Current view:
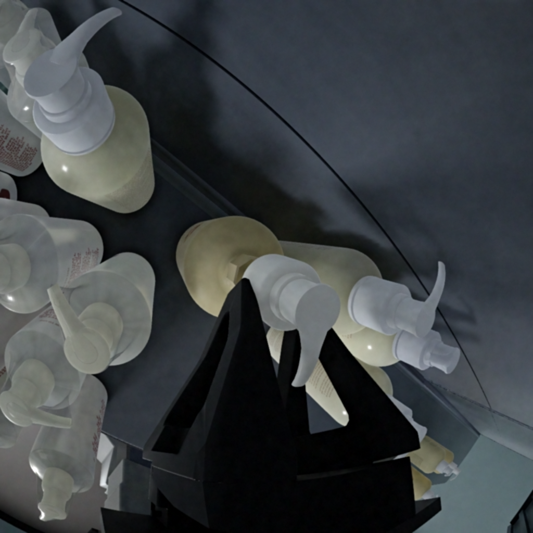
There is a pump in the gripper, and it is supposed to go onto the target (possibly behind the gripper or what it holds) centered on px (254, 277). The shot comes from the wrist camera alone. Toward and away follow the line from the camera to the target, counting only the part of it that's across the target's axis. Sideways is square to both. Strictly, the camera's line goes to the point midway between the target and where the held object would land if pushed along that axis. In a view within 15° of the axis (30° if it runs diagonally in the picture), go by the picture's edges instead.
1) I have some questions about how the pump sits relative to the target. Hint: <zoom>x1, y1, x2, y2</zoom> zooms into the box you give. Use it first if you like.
<zoom>190, 200, 340, 350</zoom>
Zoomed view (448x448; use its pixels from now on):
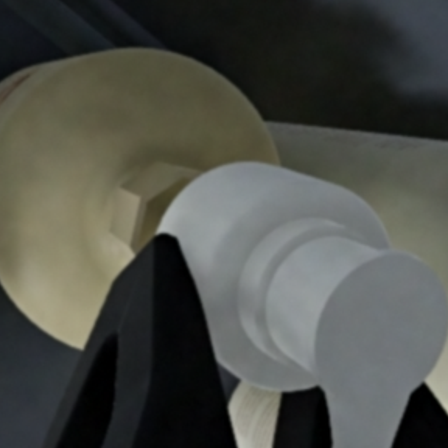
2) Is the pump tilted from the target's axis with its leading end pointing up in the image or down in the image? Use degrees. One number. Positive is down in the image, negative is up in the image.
-0.9
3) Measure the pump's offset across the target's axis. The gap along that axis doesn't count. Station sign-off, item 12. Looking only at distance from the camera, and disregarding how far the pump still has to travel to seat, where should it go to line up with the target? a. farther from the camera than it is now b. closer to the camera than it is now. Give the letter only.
a
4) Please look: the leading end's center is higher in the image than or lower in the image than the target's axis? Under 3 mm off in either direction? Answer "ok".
ok
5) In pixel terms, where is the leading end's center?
[244, 257]
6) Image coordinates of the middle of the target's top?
[191, 232]
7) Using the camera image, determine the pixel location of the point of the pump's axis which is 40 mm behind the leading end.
[387, 334]
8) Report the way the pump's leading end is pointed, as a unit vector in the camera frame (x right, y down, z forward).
[-0.37, -0.14, 0.92]
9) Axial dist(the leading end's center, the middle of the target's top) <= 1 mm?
no
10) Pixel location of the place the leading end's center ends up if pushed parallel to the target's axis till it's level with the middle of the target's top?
[183, 227]
